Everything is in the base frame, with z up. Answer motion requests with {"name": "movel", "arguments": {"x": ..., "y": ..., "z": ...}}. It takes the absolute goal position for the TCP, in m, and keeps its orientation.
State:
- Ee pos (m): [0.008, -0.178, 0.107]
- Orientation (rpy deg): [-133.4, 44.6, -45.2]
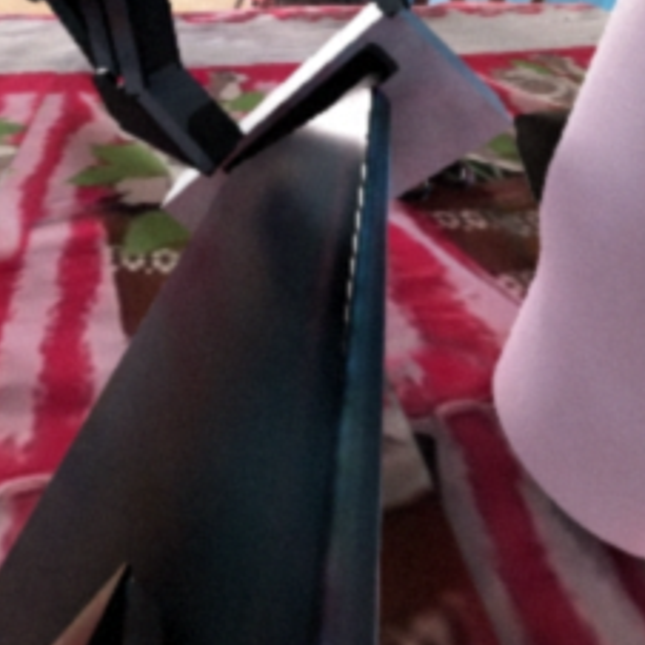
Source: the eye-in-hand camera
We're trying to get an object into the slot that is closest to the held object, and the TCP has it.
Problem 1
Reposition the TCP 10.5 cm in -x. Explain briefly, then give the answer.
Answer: Now at [0.008, -0.178, 0.107]
Move by [-0.105, 0.000, 0.000]
x: 0.008 - 0.105 = -0.097
y: -0.178 + 0.000 = -0.178
z: 0.107 + 0.000 = 0.107
Answer: {"name": "movel", "arguments": {"x": -0.097, "y": -0.178, "z": 0.107}}
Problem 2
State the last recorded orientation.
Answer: [-133.4, 44.6, -45.2]
